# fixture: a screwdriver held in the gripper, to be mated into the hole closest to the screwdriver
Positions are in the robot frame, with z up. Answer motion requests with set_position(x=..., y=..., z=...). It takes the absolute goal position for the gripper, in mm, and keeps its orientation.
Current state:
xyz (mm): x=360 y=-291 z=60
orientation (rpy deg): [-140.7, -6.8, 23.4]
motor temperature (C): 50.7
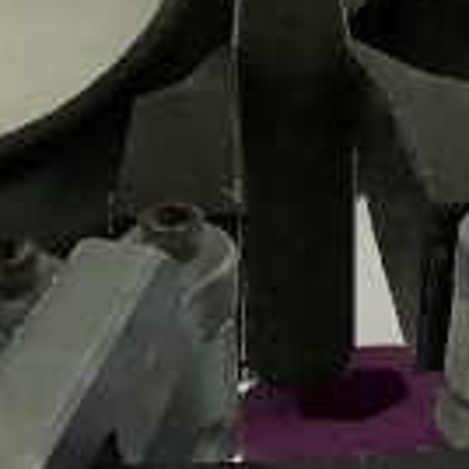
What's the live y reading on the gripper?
-291
